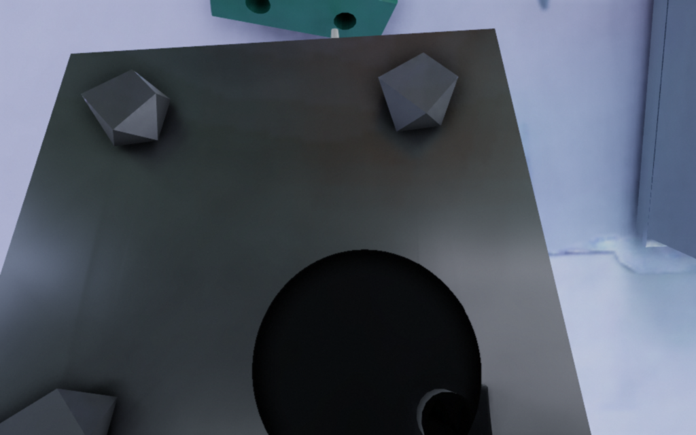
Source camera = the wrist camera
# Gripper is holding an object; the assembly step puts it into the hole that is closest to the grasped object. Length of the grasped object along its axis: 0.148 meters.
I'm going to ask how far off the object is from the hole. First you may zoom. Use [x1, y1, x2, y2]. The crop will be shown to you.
[290, 0, 390, 100]
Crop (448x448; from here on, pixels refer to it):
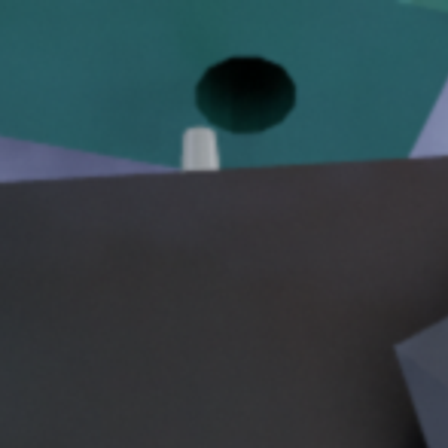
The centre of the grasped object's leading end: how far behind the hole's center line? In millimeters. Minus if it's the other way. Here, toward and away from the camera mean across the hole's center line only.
0.0
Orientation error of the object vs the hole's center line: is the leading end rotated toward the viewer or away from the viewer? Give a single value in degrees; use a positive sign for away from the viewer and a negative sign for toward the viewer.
-13
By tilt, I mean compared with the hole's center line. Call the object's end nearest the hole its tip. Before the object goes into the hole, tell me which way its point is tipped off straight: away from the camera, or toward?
Toward
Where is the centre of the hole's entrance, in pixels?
(245,95)
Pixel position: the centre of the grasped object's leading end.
(199,135)
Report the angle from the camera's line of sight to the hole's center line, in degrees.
47
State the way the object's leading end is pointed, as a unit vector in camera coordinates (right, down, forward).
[-0.04, -1.00, 0.02]
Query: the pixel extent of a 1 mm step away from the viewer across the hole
12.1
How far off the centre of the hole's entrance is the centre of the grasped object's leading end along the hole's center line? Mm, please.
3.0 mm
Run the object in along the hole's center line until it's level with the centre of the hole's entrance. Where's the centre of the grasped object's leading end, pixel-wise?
(198,96)
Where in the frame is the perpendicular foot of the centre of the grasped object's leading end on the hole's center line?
(246,135)
